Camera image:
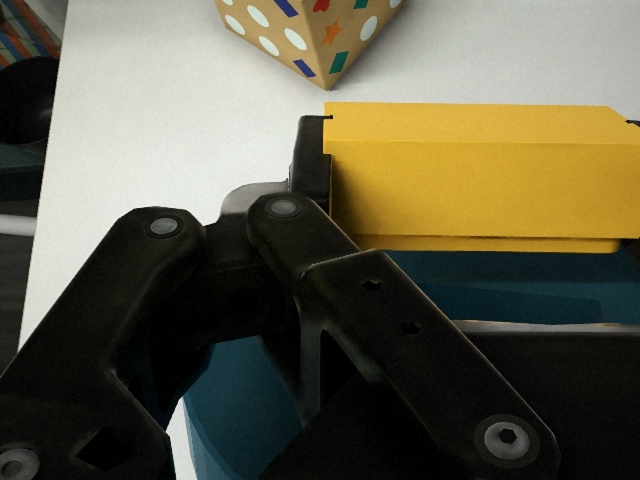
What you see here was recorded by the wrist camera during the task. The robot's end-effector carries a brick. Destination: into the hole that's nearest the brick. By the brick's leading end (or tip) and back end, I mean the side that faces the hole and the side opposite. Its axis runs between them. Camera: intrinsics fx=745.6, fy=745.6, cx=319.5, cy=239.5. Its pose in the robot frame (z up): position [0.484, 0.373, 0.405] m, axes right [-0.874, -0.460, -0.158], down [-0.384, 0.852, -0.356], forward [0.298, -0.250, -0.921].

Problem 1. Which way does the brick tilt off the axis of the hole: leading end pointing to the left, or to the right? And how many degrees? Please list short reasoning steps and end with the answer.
Leading end at (468, 227)
20 mm back along its center line: (477, 139)
If it were straight, that would be at (478, 145)
The difference has a component of 2.0 px to the left
At about 4.93 px/mm, that's 2.0 / 4.93 = 0.4 mm
Its back end leans asin(0.4 / 20) = 1° that way, so its leading end points to the right
=> Right, 1 degree

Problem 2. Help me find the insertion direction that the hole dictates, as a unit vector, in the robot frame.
[-0.17, 0.58, -0.80]

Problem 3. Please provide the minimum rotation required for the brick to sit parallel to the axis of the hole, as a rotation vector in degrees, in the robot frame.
[-9, -4, -1]

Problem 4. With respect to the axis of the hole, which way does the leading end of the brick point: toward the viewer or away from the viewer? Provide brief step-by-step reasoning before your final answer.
If it were straight, the brick would be seen about 59° from end-on
It's seen about 68° from end-on
Its back end leans 68 - 59 = 9° away from the viewer, so its leading end points toward the viewer
=> Toward

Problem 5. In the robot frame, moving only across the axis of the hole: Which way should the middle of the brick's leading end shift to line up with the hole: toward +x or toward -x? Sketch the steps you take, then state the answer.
Move to the right ≈ 0.3 mm, along [-0.95, -0.30, -0.02]
Move away from the viewer ≈ -10.4 mm, along [0.25, -0.76, -0.60]
x: 0.3 × -0.95 + -10.4 × 0.25 = -2.9 mm
=> -x

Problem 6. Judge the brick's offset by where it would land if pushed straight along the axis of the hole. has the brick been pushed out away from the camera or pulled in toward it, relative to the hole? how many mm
pushed out away from the camera, 10.4 mm

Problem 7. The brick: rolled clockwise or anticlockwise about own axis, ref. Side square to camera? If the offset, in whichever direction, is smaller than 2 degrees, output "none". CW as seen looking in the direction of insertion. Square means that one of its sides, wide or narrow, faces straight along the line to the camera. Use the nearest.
Anticlockwise

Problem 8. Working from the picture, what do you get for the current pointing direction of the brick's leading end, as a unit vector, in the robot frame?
[-0.22, 0.69, -0.69]

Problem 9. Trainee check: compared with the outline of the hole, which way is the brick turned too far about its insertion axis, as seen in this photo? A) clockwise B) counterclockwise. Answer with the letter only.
B

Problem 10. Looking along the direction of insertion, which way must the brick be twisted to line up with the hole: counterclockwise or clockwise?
clockwise
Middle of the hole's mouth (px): (457, 329)
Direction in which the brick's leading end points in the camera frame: [-0.01, 0.92, 0.39]
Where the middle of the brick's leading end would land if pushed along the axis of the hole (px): (459, 301)
